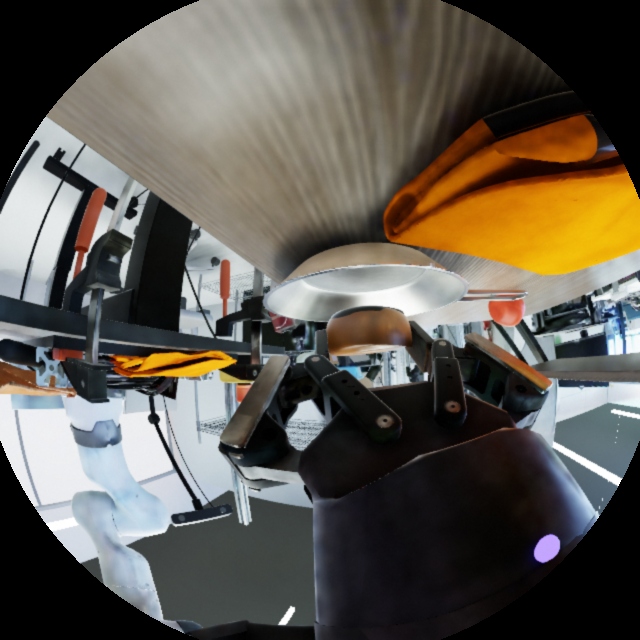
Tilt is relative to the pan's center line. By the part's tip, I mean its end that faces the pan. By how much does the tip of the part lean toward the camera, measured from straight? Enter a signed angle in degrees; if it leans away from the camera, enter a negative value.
-2°
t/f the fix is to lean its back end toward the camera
false
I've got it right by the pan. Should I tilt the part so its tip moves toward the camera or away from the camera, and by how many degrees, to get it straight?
Tip toward the camera, 2°
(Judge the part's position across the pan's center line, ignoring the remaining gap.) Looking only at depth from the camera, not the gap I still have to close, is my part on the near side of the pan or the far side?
It's on the far side.
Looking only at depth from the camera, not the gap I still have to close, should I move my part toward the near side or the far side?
Toward the near side.
